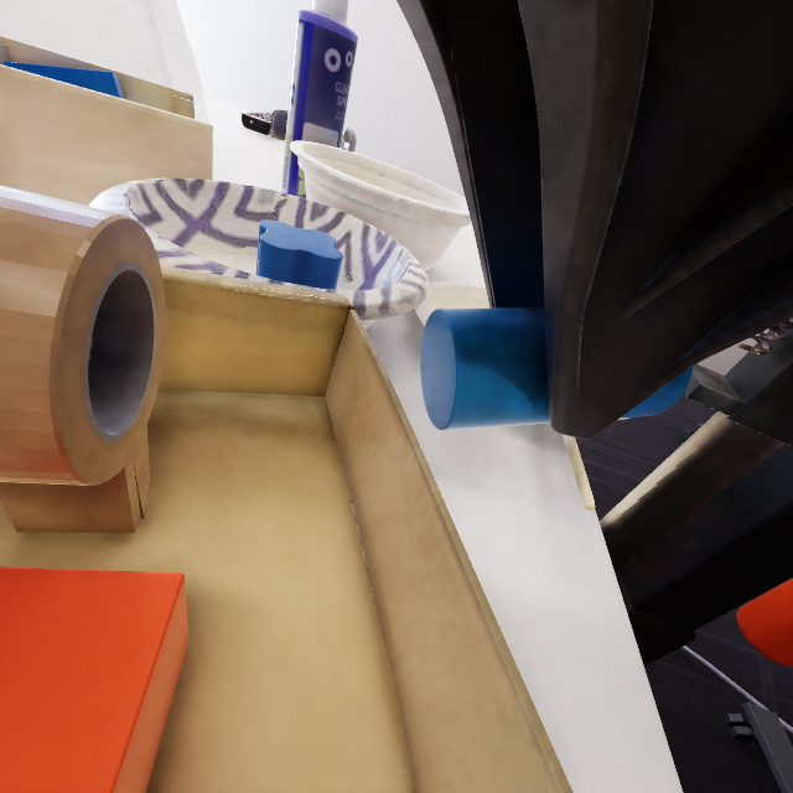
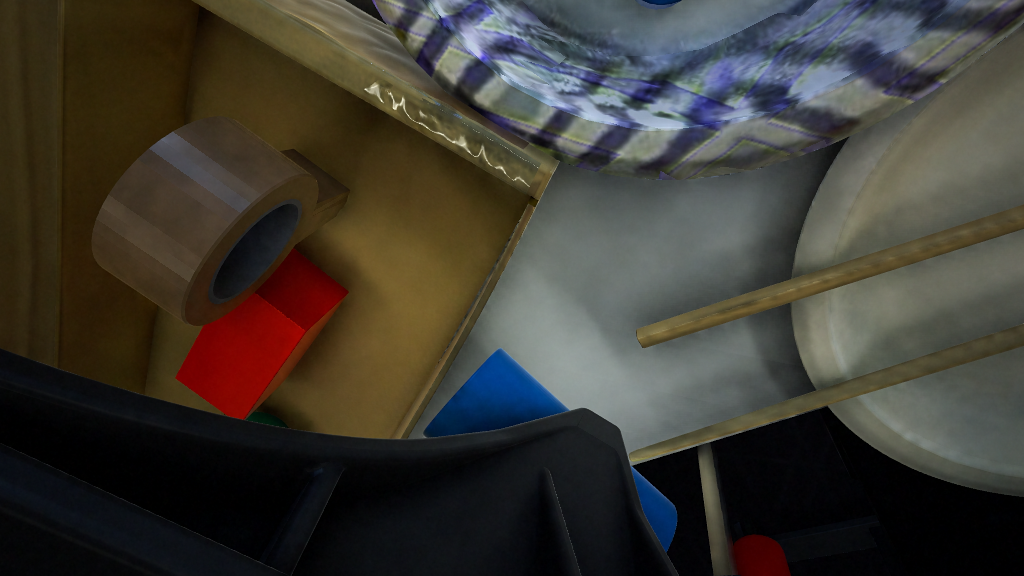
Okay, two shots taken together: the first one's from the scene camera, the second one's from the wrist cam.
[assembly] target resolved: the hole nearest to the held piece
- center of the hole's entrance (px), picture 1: [127, 353]
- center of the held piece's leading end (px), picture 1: [435, 370]
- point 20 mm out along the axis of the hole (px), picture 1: [242, 369]
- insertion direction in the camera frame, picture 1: [-0.94, -0.12, -0.32]
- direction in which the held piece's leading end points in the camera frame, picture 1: [-0.98, 0.05, -0.19]
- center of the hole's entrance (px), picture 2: [258, 251]
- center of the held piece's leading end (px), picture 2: [462, 389]
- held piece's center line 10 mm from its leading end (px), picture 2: [490, 415]
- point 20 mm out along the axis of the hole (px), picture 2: [323, 297]
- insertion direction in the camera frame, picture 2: [-0.80, -0.59, -0.10]
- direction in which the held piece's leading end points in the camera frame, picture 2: [-0.74, -0.66, 0.09]
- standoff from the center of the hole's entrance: 63.0 mm
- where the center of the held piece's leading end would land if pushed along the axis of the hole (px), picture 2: [254, 243]
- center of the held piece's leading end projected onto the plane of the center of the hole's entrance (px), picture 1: [134, 321]
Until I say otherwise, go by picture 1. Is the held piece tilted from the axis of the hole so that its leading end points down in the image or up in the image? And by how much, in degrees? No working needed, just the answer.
11° down
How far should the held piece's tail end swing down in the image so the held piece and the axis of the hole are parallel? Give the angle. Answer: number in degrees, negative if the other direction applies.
11
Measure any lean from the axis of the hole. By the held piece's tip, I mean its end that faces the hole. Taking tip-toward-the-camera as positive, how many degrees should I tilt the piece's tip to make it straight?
7 degrees
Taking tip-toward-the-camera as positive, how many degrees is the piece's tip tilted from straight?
-7 degrees
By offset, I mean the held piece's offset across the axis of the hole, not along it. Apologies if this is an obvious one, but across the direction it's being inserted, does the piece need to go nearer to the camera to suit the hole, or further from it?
nearer
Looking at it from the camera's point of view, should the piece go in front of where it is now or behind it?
front
